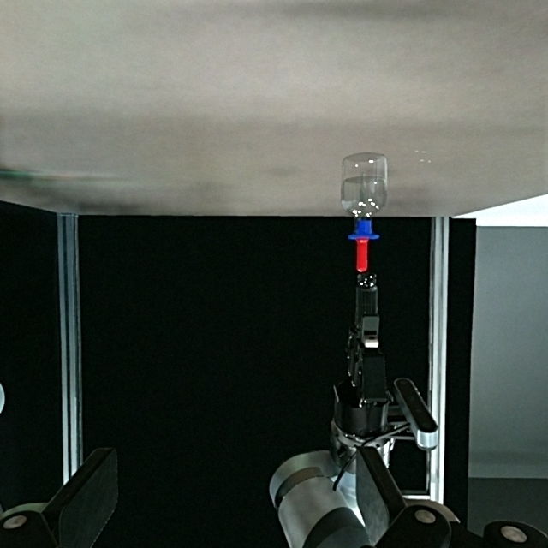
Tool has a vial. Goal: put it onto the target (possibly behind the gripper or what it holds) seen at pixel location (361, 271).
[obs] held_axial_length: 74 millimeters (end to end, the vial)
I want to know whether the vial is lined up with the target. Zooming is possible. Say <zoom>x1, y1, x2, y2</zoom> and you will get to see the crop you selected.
<zoom>320, 230, 420, 330</zoom>
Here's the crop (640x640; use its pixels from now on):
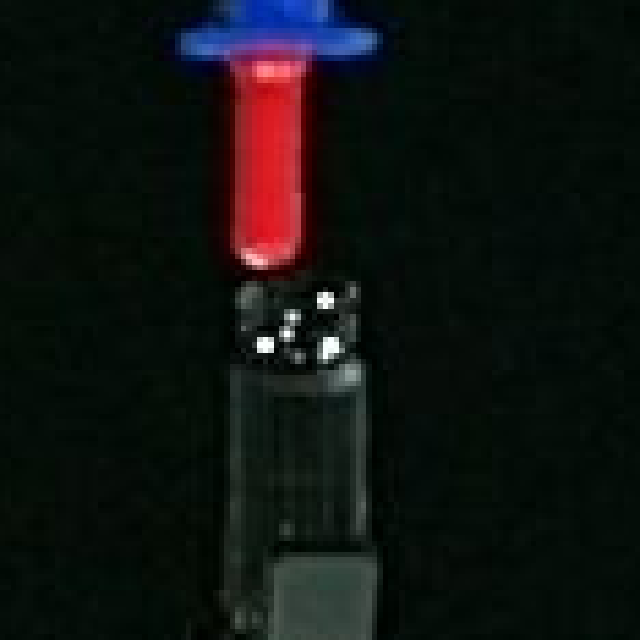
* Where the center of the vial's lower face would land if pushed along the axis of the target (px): [297, 265]
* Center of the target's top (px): [266, 264]
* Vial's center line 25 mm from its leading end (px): [297, 405]
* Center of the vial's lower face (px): [296, 288]

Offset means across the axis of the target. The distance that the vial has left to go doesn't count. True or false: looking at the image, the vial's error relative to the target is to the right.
True

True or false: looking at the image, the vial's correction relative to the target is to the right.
False
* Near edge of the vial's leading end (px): [297, 307]
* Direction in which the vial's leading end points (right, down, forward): [-0.08, -0.95, -0.31]

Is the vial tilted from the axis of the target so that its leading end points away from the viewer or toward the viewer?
Toward

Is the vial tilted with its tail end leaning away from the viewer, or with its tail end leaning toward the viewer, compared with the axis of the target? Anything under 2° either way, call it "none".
Away
